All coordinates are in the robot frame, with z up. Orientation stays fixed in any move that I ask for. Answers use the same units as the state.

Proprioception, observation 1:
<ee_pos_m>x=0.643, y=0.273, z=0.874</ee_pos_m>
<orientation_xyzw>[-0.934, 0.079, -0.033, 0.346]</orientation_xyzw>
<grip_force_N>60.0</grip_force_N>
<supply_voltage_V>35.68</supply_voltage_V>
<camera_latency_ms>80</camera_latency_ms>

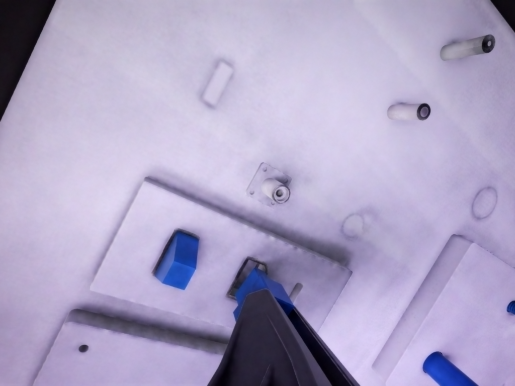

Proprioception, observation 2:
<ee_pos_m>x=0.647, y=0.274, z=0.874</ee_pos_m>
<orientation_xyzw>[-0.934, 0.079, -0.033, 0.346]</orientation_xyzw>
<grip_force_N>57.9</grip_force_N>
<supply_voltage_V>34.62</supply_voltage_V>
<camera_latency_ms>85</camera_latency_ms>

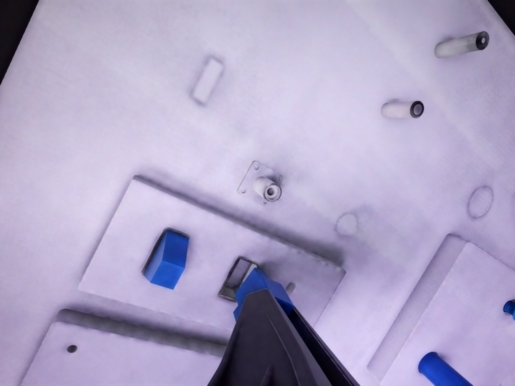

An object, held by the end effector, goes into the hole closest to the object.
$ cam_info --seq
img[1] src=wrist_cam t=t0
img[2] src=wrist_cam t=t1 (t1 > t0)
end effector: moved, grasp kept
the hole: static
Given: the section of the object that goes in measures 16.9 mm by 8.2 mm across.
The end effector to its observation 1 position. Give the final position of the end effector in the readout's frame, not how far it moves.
x=0.643, y=0.273, z=0.874
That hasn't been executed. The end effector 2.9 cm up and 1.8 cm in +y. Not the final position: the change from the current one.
x=0.000, y=0.018, z=0.029
